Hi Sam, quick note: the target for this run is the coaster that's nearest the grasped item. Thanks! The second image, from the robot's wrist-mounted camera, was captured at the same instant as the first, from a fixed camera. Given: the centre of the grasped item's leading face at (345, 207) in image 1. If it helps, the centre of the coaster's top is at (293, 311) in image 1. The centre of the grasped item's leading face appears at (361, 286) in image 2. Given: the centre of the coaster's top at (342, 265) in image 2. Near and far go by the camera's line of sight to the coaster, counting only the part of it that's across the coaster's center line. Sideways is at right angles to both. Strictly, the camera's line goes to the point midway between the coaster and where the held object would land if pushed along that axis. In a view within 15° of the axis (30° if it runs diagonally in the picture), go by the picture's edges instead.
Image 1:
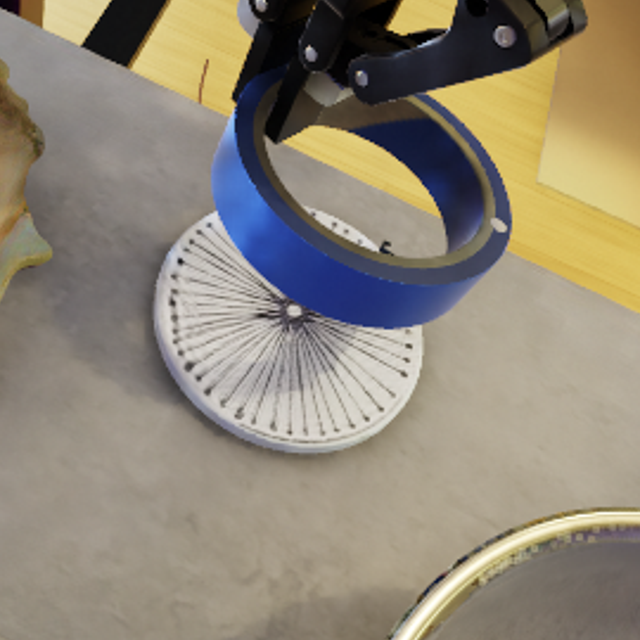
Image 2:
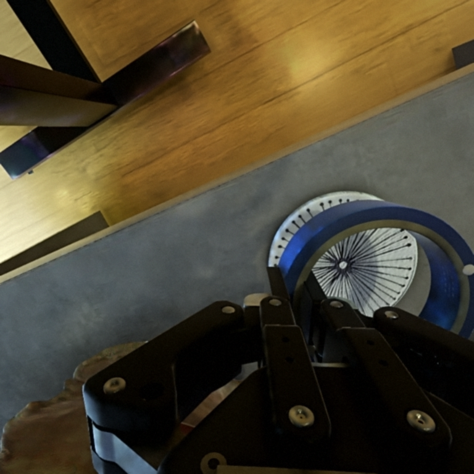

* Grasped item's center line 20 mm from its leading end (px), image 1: (371, 168)
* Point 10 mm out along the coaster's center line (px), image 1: (300, 297)
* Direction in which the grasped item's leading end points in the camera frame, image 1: [-0.30, 0.62, 0.72]
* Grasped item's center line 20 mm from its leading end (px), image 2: (376, 301)
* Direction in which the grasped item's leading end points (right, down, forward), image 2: [0.01, -0.21, 0.98]
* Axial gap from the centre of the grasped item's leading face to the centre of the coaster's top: 51.9 mm
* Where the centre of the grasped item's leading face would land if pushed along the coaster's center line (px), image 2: (335, 252)
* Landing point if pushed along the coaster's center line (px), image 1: (300, 287)
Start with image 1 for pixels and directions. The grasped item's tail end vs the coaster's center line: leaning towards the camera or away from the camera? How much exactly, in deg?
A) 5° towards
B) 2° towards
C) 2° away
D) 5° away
D
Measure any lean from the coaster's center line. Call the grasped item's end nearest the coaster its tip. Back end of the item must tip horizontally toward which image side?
Left
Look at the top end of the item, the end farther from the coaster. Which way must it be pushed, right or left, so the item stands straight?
Left
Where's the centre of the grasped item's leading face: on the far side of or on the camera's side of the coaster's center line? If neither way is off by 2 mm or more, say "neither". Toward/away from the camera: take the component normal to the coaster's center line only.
Far side
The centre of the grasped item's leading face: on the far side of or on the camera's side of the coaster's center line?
Far side
